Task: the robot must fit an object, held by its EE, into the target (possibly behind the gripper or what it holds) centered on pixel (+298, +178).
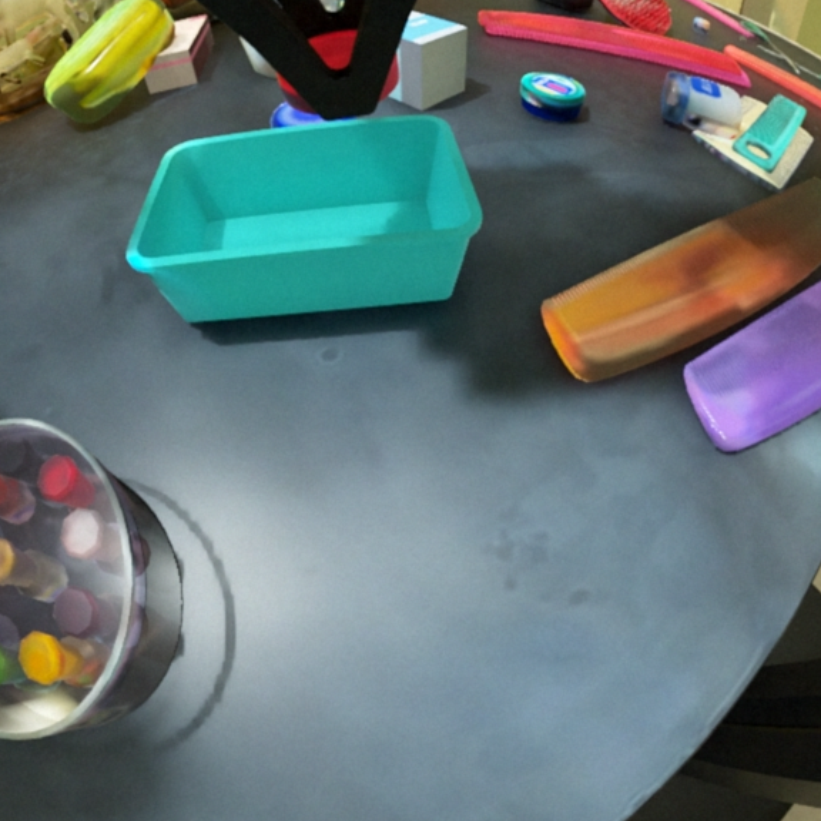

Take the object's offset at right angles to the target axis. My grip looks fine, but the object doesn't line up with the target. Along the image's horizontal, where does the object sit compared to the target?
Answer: To the right of it.
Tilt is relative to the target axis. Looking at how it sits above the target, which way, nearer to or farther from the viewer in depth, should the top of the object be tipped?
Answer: Away from the viewer
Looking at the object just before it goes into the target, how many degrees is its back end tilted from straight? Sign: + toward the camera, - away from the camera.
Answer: +5°
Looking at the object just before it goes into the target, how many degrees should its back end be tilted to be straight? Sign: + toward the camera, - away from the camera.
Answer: -5°
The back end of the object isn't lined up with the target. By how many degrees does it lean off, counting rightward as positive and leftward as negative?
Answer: -5°
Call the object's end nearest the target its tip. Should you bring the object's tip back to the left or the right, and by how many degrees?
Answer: The left, 5°
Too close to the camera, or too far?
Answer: Too far.
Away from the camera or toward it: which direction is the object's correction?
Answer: Toward the camera.
